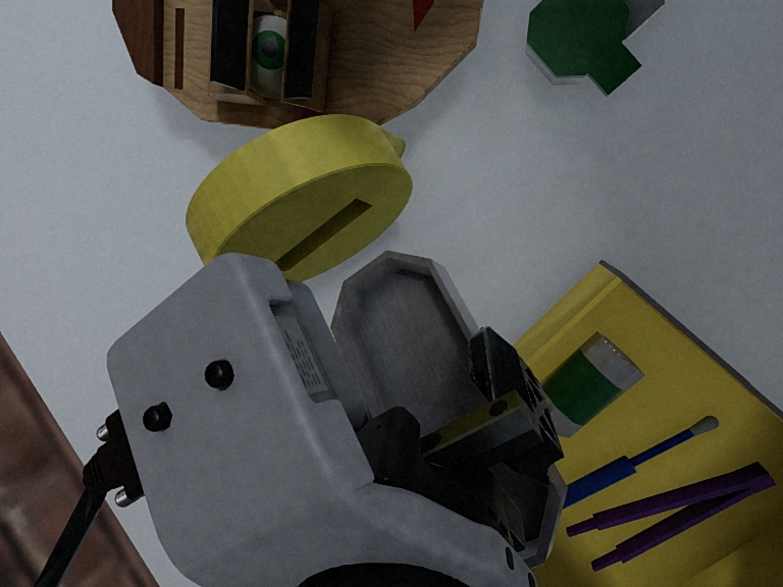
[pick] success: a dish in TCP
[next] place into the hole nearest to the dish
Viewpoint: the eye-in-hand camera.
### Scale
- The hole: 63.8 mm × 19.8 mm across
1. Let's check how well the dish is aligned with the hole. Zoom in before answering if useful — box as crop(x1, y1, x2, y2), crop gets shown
crop(120, 50, 600, 530)
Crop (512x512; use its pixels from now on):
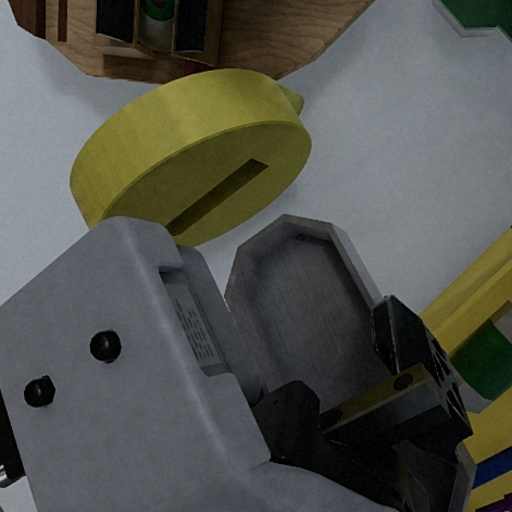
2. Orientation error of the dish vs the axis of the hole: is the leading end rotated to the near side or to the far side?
Far side
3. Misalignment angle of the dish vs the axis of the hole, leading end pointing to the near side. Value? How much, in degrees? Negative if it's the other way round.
-11
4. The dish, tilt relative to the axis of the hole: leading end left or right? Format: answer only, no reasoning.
Right
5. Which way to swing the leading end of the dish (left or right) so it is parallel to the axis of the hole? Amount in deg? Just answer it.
4° left
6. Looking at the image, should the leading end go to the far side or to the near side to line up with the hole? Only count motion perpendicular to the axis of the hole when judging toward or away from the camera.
Far side
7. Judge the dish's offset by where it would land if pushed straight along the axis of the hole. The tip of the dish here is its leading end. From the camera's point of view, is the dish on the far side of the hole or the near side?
The near side
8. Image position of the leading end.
(269, 234)
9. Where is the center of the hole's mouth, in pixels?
(211, 200)
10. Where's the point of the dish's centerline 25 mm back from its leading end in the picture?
(291, 278)
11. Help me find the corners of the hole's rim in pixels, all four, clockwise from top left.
(154, 234), (251, 158), (269, 166), (177, 236)
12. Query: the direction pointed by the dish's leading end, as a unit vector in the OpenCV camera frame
[-0.40, -0.83, 0.38]
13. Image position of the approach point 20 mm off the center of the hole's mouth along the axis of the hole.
(230, 234)
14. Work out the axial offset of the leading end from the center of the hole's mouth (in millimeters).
31
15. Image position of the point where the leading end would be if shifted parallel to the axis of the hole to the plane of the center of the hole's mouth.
(239, 181)
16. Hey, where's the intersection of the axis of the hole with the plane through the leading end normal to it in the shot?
(241, 253)
